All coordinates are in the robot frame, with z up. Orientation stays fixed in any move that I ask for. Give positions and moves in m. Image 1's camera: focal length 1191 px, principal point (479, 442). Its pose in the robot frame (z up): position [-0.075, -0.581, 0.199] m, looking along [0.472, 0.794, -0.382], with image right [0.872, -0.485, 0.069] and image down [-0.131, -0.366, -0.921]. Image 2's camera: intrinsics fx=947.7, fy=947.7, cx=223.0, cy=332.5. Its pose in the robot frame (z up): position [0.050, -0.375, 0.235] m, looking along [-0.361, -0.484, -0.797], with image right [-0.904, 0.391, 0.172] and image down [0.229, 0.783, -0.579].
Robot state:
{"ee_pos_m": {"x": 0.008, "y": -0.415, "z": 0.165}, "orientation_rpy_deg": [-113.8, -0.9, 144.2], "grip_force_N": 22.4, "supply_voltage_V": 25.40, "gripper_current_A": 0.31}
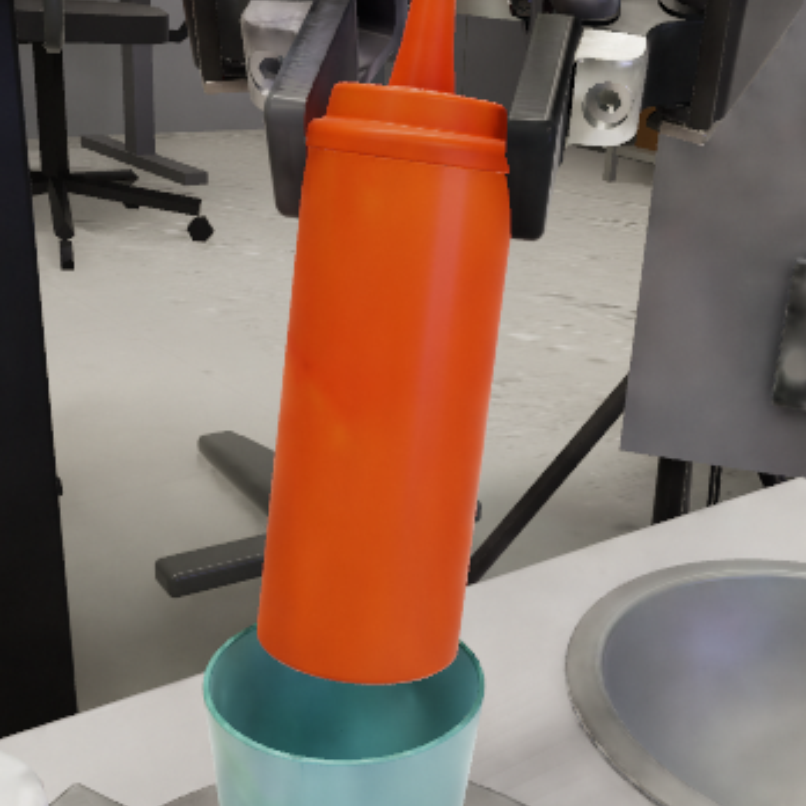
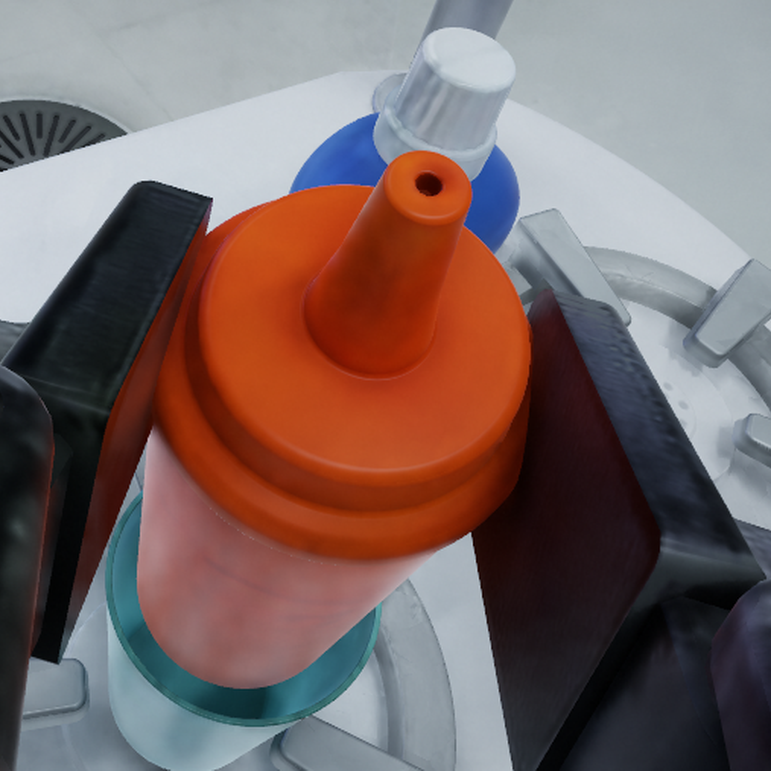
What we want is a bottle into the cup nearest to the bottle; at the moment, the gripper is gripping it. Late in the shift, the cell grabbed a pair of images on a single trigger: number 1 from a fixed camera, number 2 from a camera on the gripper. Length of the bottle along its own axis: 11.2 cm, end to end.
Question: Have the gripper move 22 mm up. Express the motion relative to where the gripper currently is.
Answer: {"x": 0.000, "y": 0.000, "z": 0.022}

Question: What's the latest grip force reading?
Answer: 22.4 N
